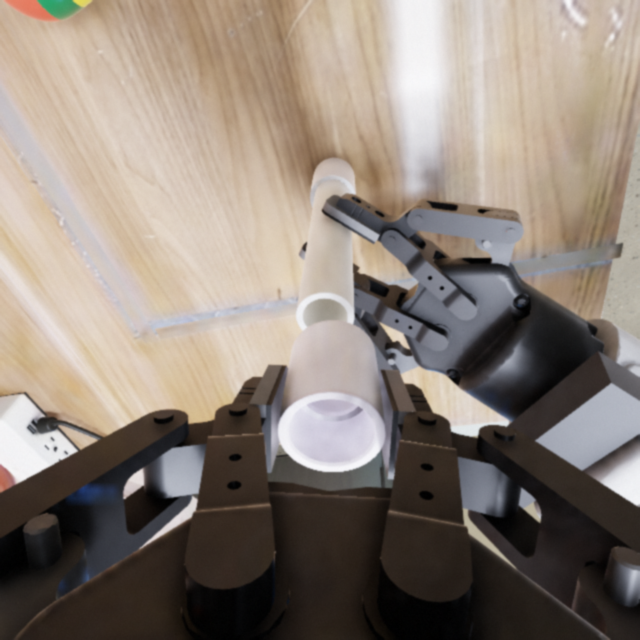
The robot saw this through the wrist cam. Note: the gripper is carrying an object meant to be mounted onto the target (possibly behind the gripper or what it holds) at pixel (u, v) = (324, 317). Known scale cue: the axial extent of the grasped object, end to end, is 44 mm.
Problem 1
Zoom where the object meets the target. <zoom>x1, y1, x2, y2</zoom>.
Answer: <zoom>190, 250, 440, 500</zoom>
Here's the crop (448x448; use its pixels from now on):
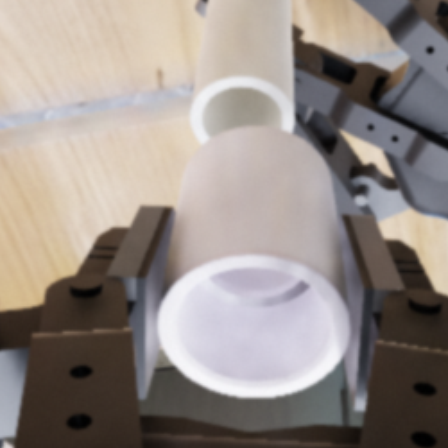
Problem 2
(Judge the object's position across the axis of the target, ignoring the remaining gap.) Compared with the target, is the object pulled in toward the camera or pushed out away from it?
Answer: Pulled in
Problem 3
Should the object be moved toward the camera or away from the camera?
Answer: away from the camera
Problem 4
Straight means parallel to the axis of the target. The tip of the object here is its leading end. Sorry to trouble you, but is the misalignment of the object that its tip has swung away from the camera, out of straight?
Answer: Yes
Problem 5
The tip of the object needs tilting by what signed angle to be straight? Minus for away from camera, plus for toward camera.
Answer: +8.2°
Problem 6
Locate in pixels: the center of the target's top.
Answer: [241, 121]
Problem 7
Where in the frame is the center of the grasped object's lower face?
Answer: [256, 190]
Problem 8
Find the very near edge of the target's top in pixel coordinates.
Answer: [243, 77]
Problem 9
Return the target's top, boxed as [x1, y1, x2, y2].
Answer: [189, 78, 293, 160]
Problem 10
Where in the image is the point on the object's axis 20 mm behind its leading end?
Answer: [255, 246]
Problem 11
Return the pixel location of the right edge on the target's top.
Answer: [294, 123]
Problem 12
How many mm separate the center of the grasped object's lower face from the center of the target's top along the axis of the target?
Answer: 28.0 mm
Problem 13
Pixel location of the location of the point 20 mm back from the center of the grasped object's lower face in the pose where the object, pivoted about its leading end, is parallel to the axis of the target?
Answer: [254, 256]
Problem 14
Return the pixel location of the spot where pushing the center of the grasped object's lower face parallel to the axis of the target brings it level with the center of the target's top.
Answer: [259, 116]
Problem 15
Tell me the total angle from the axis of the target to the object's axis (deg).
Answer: 8.2
